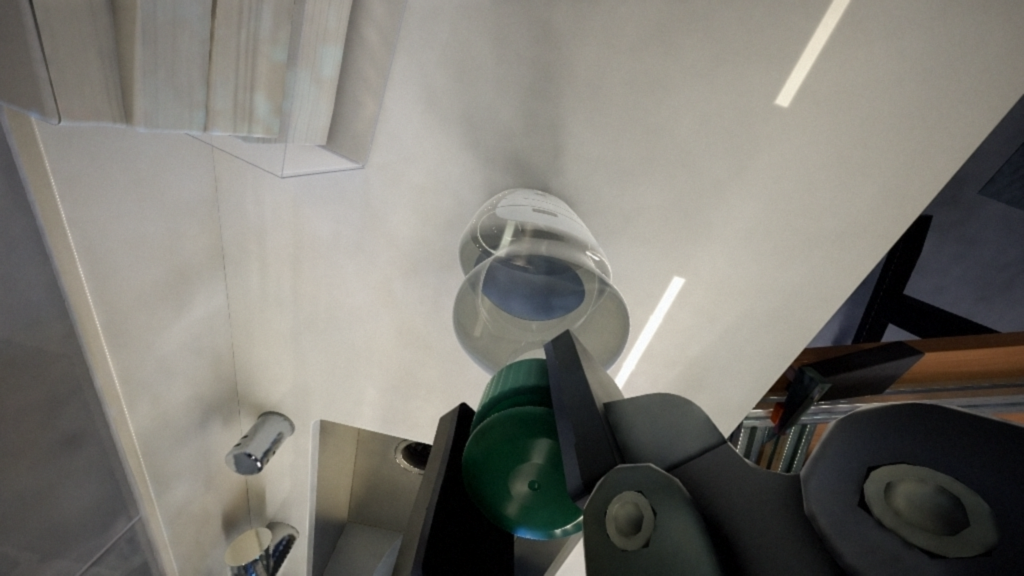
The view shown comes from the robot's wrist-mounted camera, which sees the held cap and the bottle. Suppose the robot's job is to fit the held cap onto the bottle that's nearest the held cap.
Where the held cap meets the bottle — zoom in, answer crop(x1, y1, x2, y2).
crop(400, 236, 740, 576)
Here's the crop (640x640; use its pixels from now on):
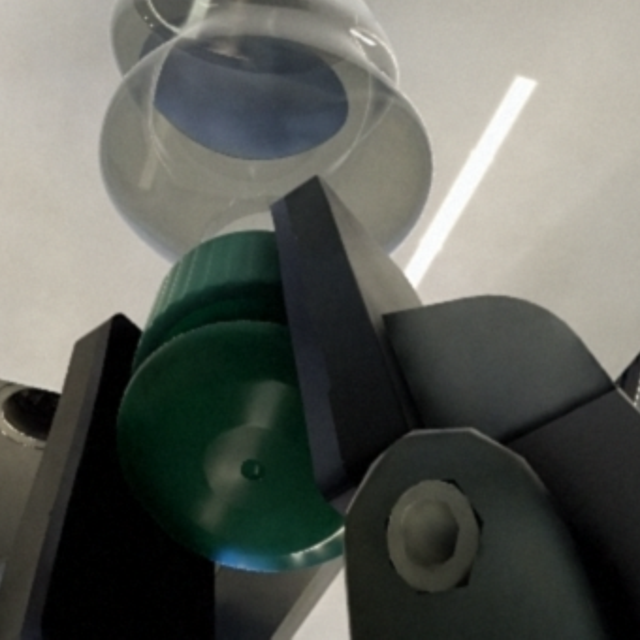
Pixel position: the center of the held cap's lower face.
[261, 332]
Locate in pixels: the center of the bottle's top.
[272, 255]
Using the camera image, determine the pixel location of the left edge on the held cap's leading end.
[152, 333]
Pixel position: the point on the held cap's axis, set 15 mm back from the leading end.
[256, 416]
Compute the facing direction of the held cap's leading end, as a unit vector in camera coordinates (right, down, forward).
[0.12, -0.22, 0.97]
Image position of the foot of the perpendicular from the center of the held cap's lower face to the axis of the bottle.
[280, 341]
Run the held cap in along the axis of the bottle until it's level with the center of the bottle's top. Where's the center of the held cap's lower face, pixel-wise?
[256, 247]
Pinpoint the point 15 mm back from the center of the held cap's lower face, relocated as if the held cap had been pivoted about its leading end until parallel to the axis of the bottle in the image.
[267, 439]
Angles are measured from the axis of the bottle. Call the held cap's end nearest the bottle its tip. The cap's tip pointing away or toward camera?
away
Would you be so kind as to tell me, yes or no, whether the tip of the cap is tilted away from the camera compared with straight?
Yes
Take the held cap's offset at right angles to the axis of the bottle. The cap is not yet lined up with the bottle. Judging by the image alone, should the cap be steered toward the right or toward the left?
Toward the right
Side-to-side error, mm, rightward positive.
-2 mm
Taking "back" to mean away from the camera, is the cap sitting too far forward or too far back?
too far forward
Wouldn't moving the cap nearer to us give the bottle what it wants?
No
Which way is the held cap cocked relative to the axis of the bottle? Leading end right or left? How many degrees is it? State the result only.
right, 4°
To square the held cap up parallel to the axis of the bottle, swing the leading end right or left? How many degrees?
left, 4°
